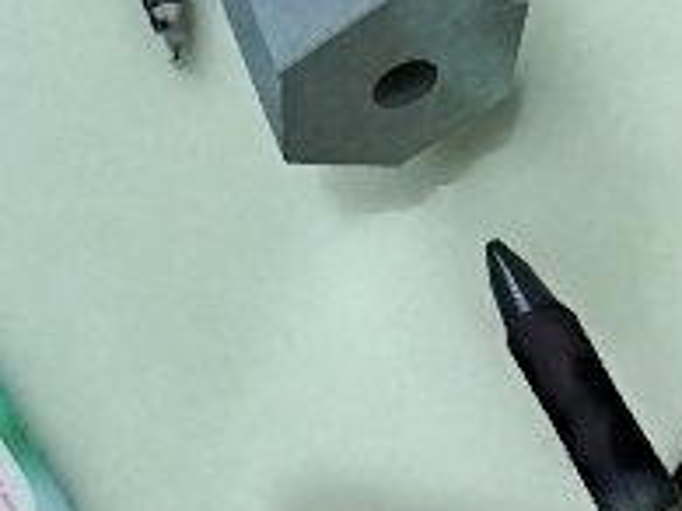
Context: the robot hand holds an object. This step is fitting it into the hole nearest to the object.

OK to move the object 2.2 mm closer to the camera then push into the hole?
Not yet. Tilt the object's tail end 2.7° farther from the camera, pivoting on its leading end. Then make that move, and slide it straight in.
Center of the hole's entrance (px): (405, 84)
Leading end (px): (492, 243)
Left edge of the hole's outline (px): (373, 101)
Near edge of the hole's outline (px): (395, 66)
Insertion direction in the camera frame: [-0.46, -0.79, 0.41]

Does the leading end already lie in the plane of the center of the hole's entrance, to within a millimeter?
No
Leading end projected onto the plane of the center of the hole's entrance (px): (411, 89)
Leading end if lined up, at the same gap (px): (486, 240)
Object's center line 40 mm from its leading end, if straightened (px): (617, 473)
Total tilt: 2.8°
